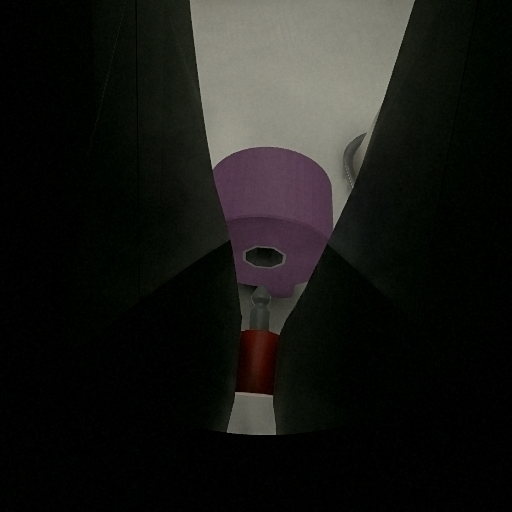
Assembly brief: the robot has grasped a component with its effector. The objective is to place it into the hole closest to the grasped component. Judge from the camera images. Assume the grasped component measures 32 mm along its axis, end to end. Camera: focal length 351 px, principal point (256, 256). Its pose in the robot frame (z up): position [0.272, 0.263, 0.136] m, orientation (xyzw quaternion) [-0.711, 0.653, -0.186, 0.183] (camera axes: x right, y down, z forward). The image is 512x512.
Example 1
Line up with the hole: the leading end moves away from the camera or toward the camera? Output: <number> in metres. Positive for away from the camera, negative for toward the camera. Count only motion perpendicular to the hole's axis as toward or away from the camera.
+0.0043
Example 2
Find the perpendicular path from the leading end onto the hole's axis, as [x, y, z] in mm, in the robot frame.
[0.0, 0.0, -4.3]
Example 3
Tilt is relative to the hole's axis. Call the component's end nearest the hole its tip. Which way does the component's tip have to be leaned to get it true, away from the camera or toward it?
Away
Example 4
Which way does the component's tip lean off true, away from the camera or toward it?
Toward
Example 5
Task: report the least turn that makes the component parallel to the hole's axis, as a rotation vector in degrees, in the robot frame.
[0, 5, 0]
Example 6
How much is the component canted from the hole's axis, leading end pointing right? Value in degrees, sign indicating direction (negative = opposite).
0
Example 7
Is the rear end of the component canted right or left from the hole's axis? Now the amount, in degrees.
0°
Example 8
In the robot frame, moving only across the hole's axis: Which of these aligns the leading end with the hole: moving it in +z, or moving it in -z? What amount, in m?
0.0043 m -z
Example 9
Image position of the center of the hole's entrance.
(264, 257)
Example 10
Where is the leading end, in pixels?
(262, 285)
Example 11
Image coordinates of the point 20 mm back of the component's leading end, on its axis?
(256, 351)
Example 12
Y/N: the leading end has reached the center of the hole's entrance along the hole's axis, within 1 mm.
no
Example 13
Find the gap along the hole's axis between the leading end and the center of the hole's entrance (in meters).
0.0125
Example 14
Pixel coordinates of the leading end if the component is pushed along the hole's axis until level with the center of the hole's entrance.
(264, 251)
